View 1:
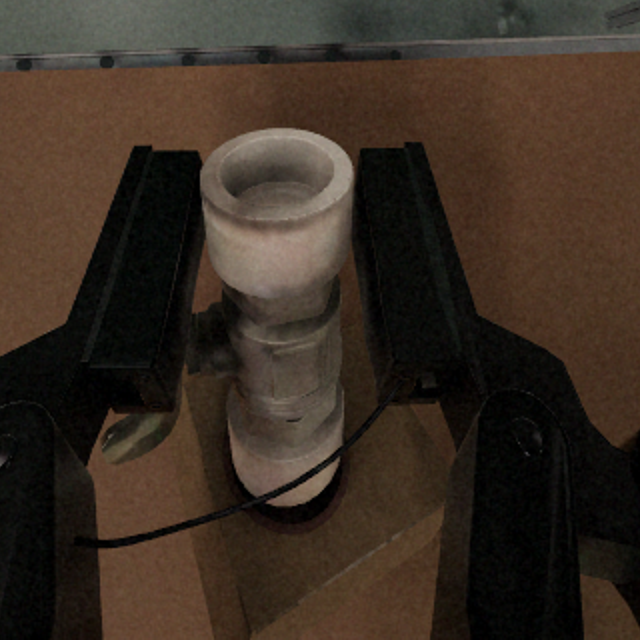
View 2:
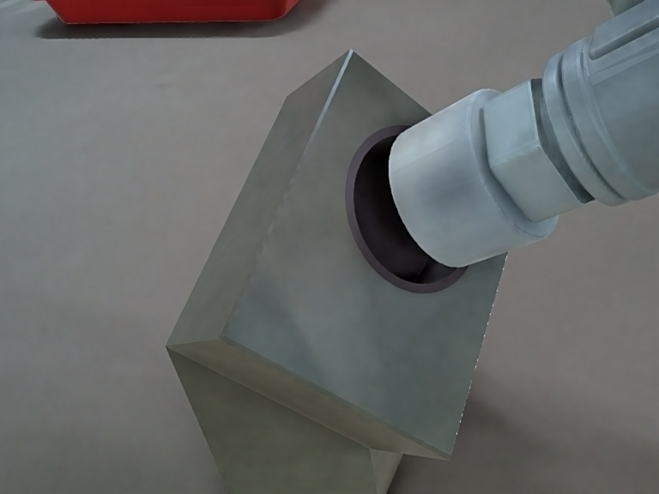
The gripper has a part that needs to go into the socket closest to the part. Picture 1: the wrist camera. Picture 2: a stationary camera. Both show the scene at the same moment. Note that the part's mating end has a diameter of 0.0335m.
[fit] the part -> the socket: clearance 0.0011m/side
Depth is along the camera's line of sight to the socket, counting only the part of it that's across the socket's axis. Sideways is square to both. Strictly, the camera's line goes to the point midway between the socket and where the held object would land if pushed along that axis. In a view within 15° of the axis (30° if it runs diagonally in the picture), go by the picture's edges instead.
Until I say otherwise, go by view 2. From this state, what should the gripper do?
Tilt the part's rear end 4.5° toward the bottom of the picture and 13.9° to the near side, pivoting on its leading end. Move the part 0.0008 m toward the bottom of the picture and 0.0014 m to the near side. Then push it straight in.

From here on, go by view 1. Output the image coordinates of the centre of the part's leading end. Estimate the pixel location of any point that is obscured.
x=287, y=438

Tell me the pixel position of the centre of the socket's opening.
x=287, y=449

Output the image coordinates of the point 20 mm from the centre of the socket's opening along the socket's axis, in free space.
x=302, y=410

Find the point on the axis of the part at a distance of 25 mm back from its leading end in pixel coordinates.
x=285, y=385

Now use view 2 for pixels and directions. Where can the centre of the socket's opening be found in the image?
x=416, y=208

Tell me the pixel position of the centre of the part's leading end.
x=437, y=197

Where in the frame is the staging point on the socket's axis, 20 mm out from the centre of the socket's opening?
x=478, y=187

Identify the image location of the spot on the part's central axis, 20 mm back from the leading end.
x=513, y=163

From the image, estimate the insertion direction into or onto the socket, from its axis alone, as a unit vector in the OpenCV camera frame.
[-0.53, 0.17, 0.83]

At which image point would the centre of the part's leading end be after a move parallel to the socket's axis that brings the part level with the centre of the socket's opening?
x=419, y=203

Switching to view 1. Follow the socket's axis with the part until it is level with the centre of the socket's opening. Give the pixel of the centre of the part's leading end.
x=282, y=450

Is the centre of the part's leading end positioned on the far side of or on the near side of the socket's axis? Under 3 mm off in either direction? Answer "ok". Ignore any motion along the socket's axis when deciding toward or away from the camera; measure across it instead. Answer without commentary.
ok

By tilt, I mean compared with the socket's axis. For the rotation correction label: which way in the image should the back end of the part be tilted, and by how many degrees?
Right, 13.3°

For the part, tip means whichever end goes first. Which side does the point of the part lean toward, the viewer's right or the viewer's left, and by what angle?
The viewer's right, 13.3°
